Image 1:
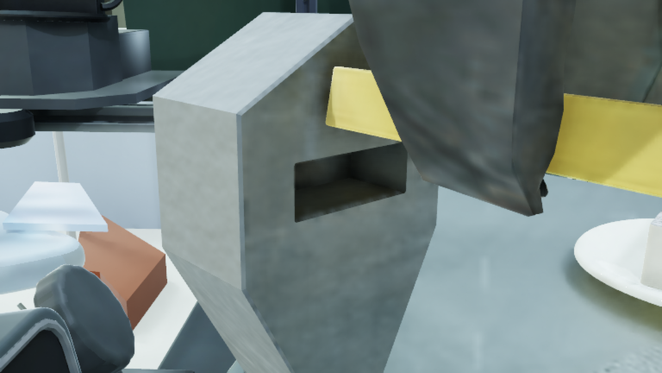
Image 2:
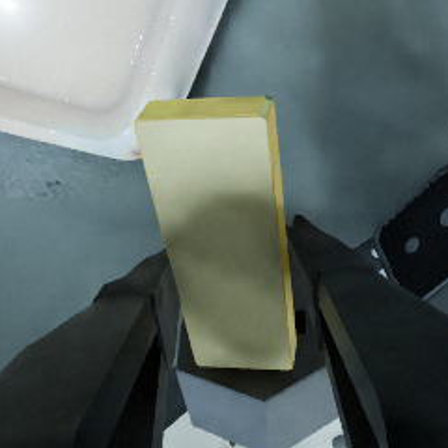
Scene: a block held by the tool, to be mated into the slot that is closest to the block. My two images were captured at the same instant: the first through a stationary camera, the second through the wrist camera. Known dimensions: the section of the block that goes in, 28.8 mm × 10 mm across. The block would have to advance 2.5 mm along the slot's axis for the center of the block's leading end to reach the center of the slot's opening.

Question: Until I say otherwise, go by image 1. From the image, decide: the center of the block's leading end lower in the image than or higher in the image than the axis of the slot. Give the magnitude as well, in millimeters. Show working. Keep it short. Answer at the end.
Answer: Leading end at (382, 103), slot at (355, 179)
Gap along the axis ≈ 2.5 mm
Pushed straight in, it lands at (372, 101)
Its miss has a component of 79.6 px toward the top of the picture
Scale that way ≈ 5.35 px/mm
Offset = 79.6 / 5.35 = 14.9 mm
So: higher, 14.9 mm
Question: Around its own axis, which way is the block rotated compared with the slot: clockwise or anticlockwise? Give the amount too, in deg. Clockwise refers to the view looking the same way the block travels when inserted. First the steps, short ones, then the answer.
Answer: Across its leading end, its midline runs from (377, 130) to (386, 76)
Matched to the slot, that would run from (381, 129) to (383, 75)
So it's rolled about 11° clockwise
So: clockwise, 11°
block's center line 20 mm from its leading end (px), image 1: (472, 118)
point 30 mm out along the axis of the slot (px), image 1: (490, 216)
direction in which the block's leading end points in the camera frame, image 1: [-0.68, -0.21, 0.71]
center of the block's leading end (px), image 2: (246, 355)
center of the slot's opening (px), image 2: (260, 326)
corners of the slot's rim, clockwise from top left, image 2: (214, 318), (305, 309), (308, 333), (213, 343)
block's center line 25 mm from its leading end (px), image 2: (235, 292)
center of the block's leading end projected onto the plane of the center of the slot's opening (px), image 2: (247, 361)
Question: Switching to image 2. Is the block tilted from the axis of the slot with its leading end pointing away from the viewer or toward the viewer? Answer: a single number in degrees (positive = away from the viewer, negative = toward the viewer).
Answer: -1
